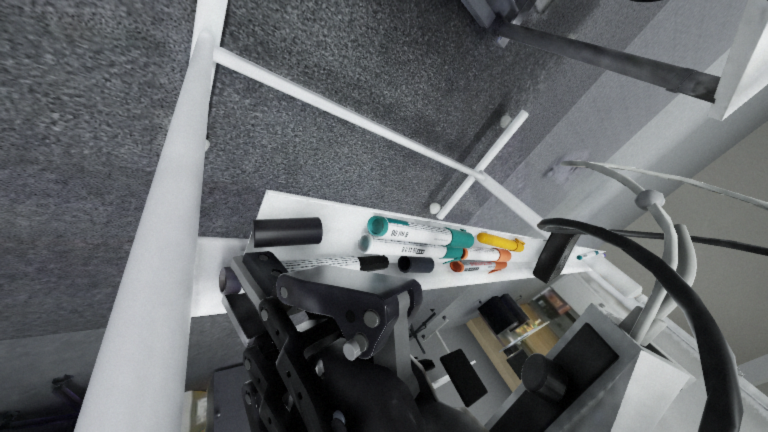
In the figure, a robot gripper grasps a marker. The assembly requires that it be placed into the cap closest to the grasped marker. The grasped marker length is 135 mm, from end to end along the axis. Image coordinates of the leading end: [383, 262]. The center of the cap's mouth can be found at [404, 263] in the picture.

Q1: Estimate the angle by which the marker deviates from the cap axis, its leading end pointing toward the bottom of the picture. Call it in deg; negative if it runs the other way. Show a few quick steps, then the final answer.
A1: Leading end at [383, 262]
50 mm back along its center line: [342, 266]
If it were straight, that would be at [341, 259]
The difference has a component of 7.4 px toward the bottom of the picture
At about 1.23 px/mm, that's 7.4 / 1.23 = 6.0 mm
Its tail end leans asin(6.0 / 50) = 7° that way, so its leading end points toward the top of the picture
Final answer: -7

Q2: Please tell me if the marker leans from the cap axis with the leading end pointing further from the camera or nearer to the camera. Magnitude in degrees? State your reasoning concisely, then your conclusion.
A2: If it were straight, the marker would be seen about 46° from end-on
It's seen about 43° from end-on
Its tail end leans 46 - 43 = 3° nearer to the camera, so its leading end points further from the camera
Final answer: 3 degrees further

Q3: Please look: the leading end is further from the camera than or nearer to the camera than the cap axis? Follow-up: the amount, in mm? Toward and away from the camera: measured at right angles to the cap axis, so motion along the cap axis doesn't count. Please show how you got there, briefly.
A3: Leading end at [383, 262], cap at [404, 263]
Gap along the axis ≈ 25.5 mm
Pushed straight in, it lands at [401, 263]
Its miss has a component of 3.6 px further from the camera
Scale that way ≈ 0.72 px/mm
Offset = 3.6 / 0.72 = 5.0 mm
Final answer: 5.0 mm further
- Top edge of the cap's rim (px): [405, 255]
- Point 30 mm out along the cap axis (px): [384, 261]
